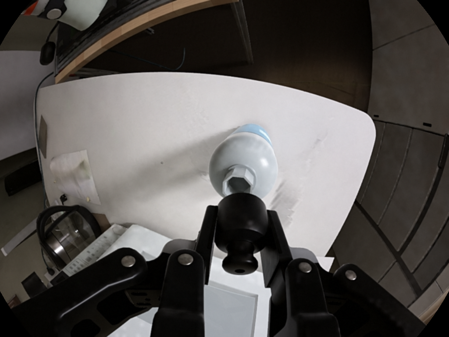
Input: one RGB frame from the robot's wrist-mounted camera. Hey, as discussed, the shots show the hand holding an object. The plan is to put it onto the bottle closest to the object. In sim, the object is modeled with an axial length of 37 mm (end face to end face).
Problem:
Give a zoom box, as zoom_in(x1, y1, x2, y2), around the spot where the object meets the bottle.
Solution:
zoom_in(180, 150, 320, 290)
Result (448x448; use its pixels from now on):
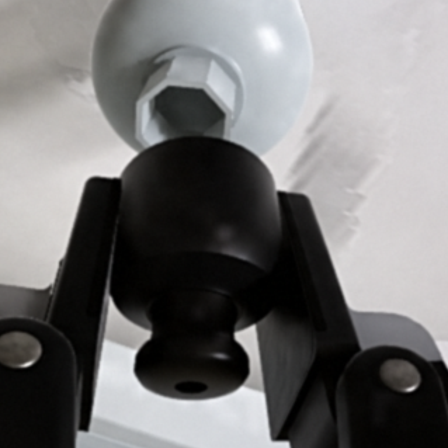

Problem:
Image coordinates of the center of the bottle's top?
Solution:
[183, 125]

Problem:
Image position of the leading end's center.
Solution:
[196, 192]

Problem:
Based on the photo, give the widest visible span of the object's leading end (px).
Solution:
157

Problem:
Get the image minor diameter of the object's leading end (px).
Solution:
108

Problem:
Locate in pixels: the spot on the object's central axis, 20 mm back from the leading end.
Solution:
[194, 287]

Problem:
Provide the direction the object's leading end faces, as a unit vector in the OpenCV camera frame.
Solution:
[0.08, -0.55, 0.83]

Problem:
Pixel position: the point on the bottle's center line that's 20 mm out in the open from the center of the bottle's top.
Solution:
[169, 170]

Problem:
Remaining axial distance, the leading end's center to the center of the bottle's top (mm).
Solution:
27.2 mm

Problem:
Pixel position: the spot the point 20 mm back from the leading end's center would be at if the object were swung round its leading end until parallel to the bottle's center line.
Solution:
[180, 264]

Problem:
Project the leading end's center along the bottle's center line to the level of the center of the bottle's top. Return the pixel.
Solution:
[209, 125]

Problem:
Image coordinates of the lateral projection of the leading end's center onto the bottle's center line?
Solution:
[163, 190]

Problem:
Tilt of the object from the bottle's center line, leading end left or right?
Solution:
left

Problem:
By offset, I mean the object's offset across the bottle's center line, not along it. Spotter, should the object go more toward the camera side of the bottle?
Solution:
No

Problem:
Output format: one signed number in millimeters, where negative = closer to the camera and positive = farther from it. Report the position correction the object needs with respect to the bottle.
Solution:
1.5

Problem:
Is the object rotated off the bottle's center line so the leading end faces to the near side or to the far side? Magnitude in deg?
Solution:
13° to the near side

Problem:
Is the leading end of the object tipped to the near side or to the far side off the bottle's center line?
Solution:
near side
